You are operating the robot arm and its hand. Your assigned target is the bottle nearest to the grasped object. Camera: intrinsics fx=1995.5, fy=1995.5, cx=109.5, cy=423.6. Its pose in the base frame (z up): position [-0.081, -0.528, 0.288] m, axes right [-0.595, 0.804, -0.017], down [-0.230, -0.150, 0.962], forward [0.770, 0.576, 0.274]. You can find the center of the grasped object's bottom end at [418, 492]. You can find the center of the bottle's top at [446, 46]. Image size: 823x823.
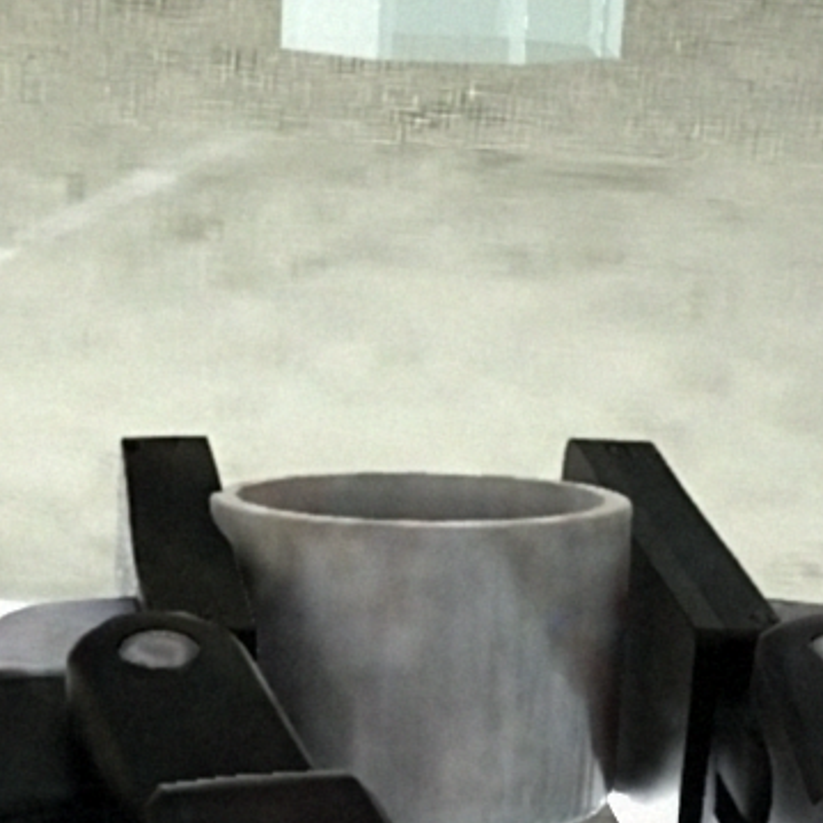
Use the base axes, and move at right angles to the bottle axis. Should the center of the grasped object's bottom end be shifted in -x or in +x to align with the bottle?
+x

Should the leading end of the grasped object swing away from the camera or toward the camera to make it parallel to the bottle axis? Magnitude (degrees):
toward, 9.6°

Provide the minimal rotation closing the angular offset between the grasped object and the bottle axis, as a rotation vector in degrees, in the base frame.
[-6, 8, 0]

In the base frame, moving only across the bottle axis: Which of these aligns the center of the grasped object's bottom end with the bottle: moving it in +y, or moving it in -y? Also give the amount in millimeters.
+y, 7.0 mm

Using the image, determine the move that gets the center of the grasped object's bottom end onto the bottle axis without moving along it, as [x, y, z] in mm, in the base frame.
[6.8, 7.0, 0.0]

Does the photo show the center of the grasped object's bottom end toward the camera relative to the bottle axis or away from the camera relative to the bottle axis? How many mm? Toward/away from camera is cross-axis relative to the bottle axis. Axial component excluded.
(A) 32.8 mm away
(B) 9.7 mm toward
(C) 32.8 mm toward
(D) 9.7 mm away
B

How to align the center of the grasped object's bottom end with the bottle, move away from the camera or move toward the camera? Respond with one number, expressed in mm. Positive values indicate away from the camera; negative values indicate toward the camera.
9.7

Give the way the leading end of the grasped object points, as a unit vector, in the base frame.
[0.14, 0.10, -0.99]

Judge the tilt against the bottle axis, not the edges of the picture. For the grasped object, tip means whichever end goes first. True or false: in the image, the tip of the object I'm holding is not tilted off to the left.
False

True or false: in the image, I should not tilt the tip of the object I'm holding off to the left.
True
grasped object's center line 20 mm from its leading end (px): [411, 745]
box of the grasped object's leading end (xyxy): [210, 466, 631, 524]
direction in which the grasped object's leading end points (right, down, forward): [0.01, -0.99, -0.11]
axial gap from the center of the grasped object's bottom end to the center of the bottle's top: 33.1 mm
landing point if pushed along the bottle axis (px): [445, 58]
